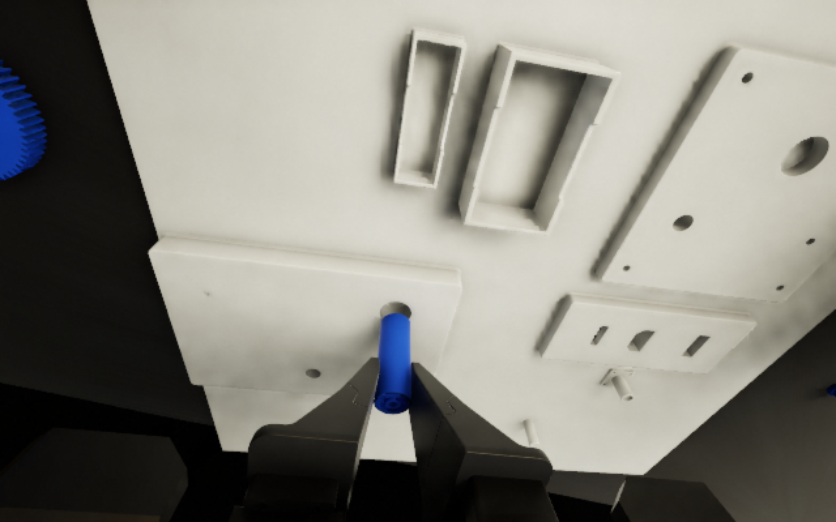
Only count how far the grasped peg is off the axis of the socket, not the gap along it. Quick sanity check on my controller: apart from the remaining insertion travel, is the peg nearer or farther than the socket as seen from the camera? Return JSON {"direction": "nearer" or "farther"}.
{"direction": "farther"}

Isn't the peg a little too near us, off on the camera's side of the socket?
No

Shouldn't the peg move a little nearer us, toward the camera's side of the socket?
Yes
